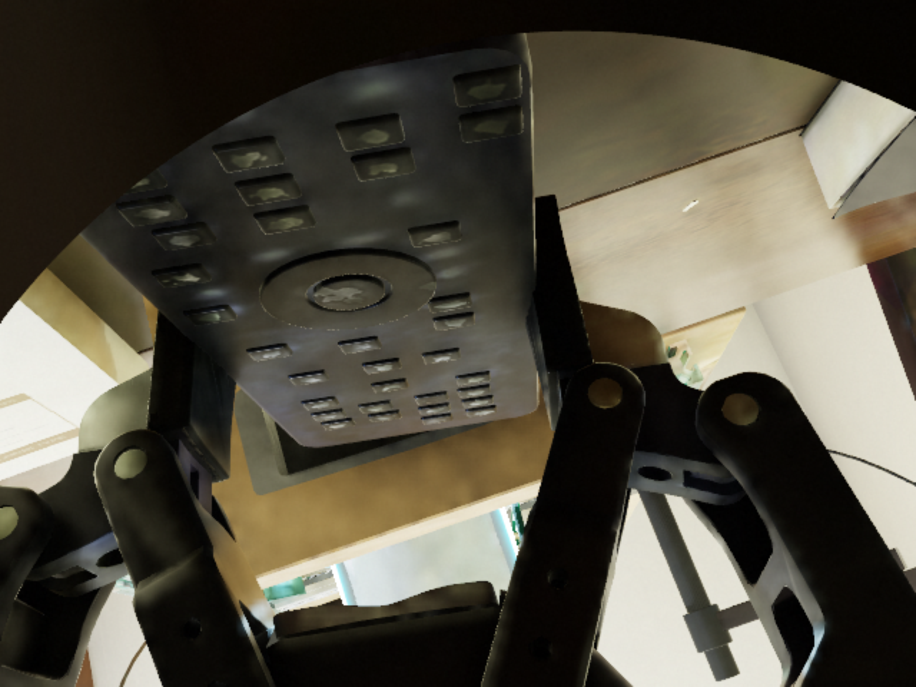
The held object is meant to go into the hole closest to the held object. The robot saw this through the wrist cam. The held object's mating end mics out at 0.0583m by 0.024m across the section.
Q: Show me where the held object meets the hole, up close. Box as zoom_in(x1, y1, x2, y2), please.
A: zoom_in(260, 60, 790, 590)
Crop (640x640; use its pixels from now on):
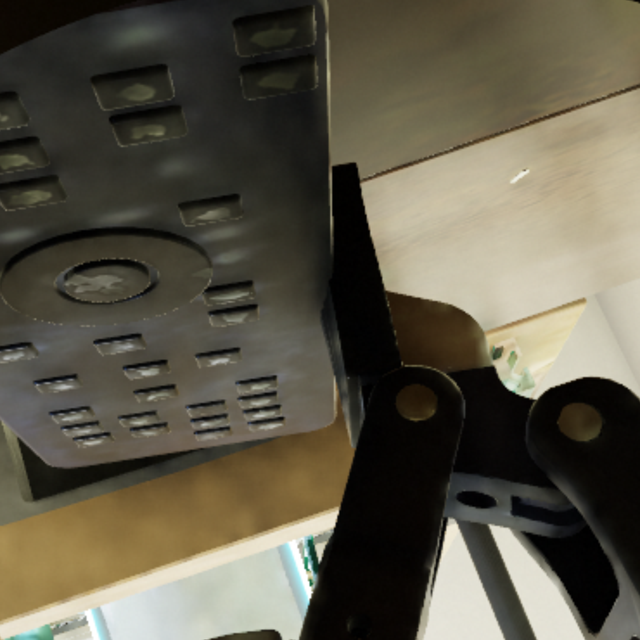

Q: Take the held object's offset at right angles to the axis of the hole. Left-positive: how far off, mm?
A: -9.5 mm

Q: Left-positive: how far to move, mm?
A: 9.5 mm

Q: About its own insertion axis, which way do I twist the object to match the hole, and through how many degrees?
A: Counterclockwise, through 11 degrees.

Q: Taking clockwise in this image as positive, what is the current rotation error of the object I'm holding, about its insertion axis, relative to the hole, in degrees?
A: +11°

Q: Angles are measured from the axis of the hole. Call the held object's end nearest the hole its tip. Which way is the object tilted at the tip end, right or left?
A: Right

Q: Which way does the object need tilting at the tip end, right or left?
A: Left

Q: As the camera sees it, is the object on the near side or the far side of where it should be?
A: the near side

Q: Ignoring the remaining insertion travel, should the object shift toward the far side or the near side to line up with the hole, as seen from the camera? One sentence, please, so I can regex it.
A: It should shift toward the far side.

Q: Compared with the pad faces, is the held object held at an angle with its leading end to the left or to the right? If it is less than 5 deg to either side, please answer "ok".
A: ok

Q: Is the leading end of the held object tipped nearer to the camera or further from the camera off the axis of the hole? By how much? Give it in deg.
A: 1 deg nearer

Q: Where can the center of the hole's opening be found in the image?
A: (143, 409)

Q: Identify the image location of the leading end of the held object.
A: (188, 399)

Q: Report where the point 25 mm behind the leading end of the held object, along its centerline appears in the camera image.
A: (169, 358)

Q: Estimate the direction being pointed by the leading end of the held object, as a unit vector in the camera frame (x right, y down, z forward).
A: [0.09, 0.35, 0.93]

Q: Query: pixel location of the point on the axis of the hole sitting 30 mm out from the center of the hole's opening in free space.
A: (123, 362)

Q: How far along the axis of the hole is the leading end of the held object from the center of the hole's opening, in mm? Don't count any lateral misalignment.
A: 10.0 mm

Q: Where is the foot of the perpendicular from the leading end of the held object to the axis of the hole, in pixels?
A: (137, 395)

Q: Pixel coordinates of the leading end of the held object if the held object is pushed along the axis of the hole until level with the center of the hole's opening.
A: (191, 413)
